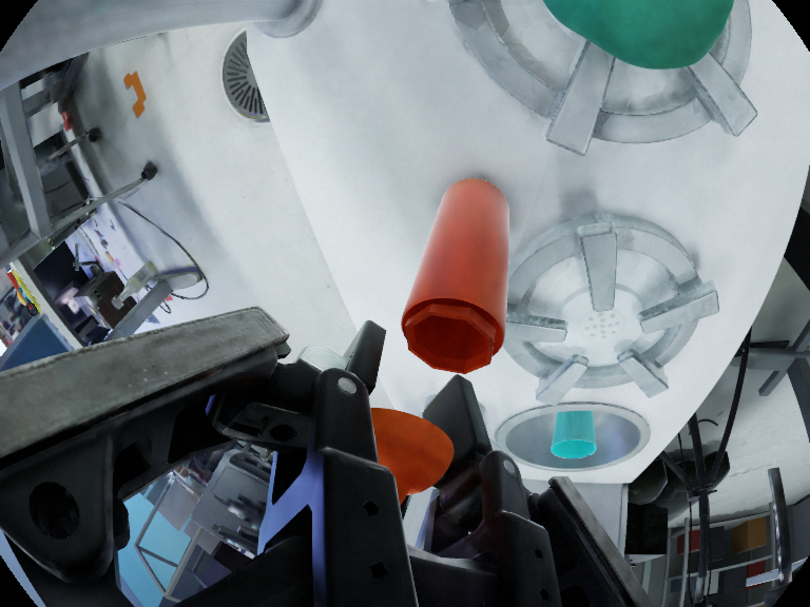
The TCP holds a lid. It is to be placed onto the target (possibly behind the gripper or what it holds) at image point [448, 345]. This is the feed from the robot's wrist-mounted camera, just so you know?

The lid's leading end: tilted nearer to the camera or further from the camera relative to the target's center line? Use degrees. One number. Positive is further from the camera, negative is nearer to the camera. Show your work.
Leading end at (391, 444)
10 mm back along its center line: (383, 474)
If it were straight, that would be at (379, 475)
The difference has a component of 1.8 px nearer to the camera
At about 0.87 px/mm, that's 1.8 / 0.87 = 2.1 mm
Its rear end leans asin(2.1 / 10) = 12° that way, so its leading end points further from the camera
Final answer: 12

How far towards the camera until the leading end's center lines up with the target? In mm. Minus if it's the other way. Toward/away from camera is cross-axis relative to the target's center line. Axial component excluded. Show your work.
Leading end at (391, 444), target at (448, 345)
Gap along the axis ≈ 32.9 mm
Pushed straight on, it lands at (423, 357)
Its miss has a component of 18.3 px further from the camera
Scale that way ≈ 1.87 px/mm
Offset = 18.3 / 1.87 = 9.8 mm
Final answer: 9.8

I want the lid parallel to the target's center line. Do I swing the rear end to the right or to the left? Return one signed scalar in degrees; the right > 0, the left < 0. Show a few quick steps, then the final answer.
Leading end at (391, 444)
10 mm back along its center line: (383, 474)
If it were straight, that would be at (379, 475)
The difference has a component of 3.6 px to the right
At about 3.75 px/mm, that's 3.6 / 3.75 = 1.0 mm
Its rear end leans asin(1.0 / 10) = 6° that way, so its leading end points to the left
Final answer: -6
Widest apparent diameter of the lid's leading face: 124 px
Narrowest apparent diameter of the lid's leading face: 64 px
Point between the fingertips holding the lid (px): (405, 370)
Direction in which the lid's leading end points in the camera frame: [0.18, -0.53, 0.83]
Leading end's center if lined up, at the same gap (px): (419, 440)
